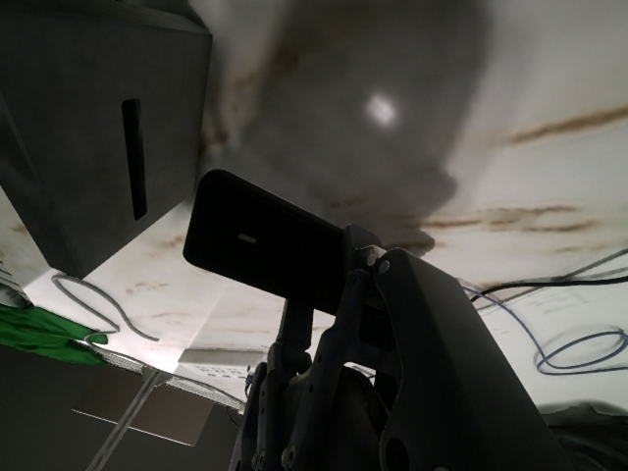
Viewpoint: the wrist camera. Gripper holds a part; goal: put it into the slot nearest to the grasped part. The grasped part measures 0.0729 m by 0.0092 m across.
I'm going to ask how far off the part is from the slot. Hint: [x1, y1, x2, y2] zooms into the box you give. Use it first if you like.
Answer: [10, 0, 390, 380]
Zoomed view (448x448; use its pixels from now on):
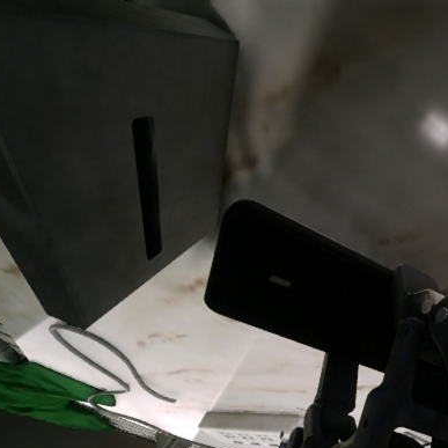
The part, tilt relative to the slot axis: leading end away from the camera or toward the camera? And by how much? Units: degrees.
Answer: 7 degrees toward
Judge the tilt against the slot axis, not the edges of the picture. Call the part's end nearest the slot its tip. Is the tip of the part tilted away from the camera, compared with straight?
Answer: No
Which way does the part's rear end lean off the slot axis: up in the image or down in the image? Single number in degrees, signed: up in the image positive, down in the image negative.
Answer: +3
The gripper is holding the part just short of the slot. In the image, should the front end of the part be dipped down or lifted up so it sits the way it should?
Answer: up
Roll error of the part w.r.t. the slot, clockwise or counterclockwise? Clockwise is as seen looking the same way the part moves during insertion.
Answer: clockwise
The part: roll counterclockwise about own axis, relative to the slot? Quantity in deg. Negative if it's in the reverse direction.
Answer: -3
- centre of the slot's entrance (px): (150, 201)
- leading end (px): (215, 257)
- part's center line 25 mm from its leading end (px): (266, 279)
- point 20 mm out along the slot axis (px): (193, 222)
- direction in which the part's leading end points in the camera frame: [-0.87, -0.41, -0.29]
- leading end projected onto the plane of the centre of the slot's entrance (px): (138, 220)
